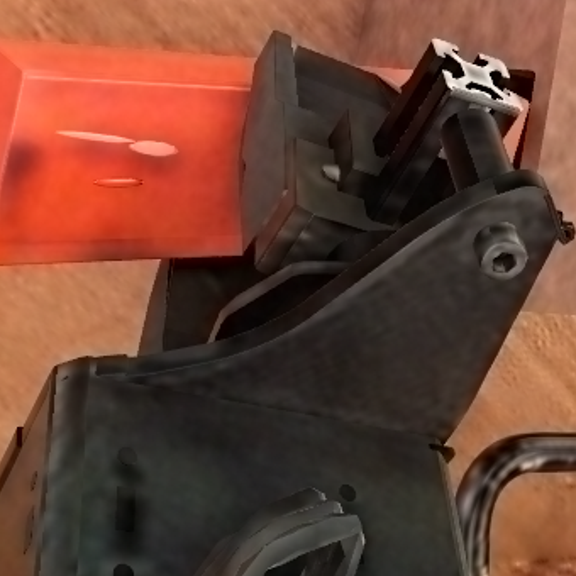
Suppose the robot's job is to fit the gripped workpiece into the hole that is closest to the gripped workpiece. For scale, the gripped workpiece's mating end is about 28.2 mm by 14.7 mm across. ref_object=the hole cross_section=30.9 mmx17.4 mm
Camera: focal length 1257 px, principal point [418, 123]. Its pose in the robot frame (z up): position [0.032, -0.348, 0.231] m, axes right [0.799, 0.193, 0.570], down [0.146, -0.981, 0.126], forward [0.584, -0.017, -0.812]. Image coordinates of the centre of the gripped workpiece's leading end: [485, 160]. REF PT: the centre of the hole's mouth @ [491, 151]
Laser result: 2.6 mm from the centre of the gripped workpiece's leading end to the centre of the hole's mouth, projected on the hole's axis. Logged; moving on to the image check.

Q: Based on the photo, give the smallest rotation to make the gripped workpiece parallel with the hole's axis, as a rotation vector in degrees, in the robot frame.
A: [0, -6, -5]

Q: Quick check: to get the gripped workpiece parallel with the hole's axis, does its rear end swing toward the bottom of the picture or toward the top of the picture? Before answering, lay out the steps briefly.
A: Leading end at [485, 160]
50 mm back along its center line: [254, 149]
If it were straight, that would be at [241, 118]
The difference has a component of 27.7 px toward the bottom of the picture
At about 6.43 px/mm, that's 27.7 / 6.43 = 4.3 mm
Its rear end leans asin(4.3 / 50) = 5° that way, so its leading end points toward the top of the picture
So: up

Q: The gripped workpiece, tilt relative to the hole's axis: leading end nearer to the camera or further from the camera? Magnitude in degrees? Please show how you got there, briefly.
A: If it were straight, the gripped workpiece would be seen about 51° from end-on
It's seen about 45° from end-on
Its rear end leans 51 - 45 = 6° nearer to the camera, so its leading end points further from the camera
So: 6° further

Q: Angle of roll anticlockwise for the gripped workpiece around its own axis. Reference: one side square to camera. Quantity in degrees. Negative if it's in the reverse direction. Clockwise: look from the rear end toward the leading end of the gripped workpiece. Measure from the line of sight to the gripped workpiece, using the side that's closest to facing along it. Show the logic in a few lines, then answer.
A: Across its leading end, its midline runs from [464, 230] to [508, 87]
Square to the camera, that would run from [482, 237] to [489, 83]
So it's rolled about 21° clockwise
So: -21

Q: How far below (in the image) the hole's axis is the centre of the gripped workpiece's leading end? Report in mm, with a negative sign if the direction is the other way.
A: 1.7

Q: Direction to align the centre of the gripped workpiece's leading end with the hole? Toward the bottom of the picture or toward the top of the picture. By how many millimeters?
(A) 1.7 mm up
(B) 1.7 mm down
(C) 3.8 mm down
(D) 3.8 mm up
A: A

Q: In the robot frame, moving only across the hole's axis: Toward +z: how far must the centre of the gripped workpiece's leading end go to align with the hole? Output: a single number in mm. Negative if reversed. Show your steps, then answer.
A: Move toward the bottom of the picture ≈ -1.7 mm, along [0.00, -1.00, 0.04]
Move further from the camera ≈ 2.1 mm, along [0.00, -0.04, -1.00]
z: -1.7 × 0.04 + 2.1 × -1.0 = -2.2 mm
So: -2.2

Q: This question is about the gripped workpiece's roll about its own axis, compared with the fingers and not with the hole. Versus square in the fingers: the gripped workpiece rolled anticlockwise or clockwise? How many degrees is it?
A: 20° anticlockwise

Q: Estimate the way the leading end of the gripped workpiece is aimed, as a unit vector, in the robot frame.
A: [0.99, 0.08, -0.10]

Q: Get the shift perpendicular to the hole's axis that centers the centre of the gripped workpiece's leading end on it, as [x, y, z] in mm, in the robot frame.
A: [0.0, 1.6, -2.1]

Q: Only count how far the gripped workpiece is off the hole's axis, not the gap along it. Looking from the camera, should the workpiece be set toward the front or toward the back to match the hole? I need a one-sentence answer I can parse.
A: It should be set toward the back.

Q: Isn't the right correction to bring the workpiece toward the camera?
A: No

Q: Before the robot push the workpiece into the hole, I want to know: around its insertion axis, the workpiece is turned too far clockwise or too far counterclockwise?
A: Too far clockwise

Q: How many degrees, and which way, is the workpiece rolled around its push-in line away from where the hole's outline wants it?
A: 16° clockwise.

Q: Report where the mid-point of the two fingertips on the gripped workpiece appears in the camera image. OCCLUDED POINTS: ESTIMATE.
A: [283, 145]

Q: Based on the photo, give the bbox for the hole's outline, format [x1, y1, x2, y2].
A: [448, 66, 536, 242]

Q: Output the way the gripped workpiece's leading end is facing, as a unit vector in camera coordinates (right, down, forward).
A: [0.75, 0.05, 0.66]

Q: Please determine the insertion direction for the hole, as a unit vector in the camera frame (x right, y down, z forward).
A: [0.80, 0.15, 0.58]

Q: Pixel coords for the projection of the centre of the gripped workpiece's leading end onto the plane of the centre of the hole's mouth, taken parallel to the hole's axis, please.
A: [496, 161]
